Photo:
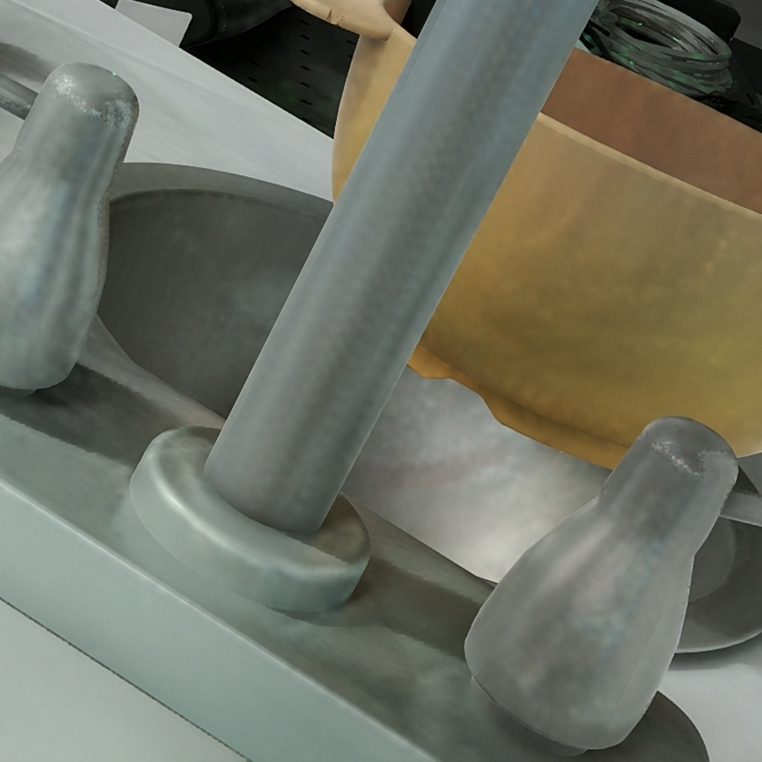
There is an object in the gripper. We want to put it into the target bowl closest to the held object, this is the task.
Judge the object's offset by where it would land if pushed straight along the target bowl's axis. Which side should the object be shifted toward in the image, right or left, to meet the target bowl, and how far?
Left, 21.2 mm
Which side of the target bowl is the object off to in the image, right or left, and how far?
Right, 21.2 mm
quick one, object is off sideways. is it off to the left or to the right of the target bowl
to the right
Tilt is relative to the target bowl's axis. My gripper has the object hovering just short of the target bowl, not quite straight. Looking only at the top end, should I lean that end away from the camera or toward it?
Toward the camera.
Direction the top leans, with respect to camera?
Away from the camera.
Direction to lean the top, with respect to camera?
Toward the camera.
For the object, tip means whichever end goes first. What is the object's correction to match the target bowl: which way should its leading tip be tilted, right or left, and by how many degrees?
Left, 3 degrees
